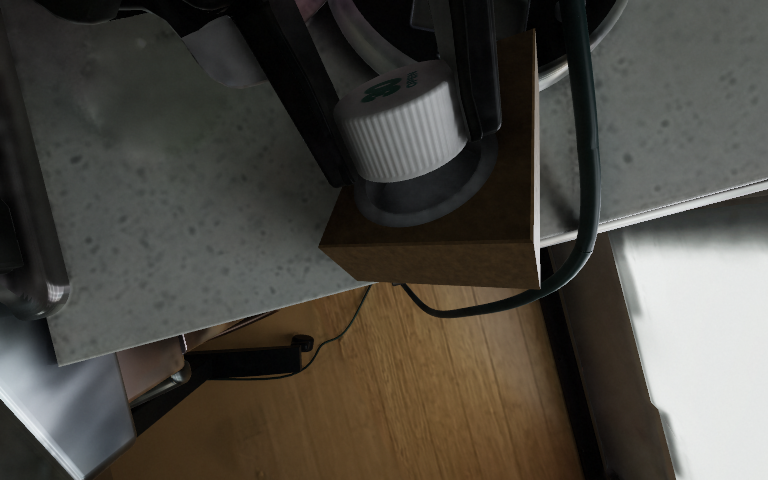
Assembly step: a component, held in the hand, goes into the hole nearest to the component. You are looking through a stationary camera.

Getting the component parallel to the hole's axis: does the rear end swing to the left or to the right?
Left
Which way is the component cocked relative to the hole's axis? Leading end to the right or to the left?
Left
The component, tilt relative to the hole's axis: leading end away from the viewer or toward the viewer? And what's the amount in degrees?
Toward, 10°
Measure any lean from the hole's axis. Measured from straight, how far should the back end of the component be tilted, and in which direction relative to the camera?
10°, toward the camera
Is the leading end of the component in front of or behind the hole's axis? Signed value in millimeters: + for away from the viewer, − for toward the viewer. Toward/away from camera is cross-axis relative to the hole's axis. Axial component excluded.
2.0
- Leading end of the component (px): [409, 148]
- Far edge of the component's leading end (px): [398, 129]
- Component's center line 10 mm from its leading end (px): [398, 111]
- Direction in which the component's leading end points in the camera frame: [0.33, 0.70, 0.63]
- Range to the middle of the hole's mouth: 8.3 cm
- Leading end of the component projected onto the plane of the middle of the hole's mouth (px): [416, 161]
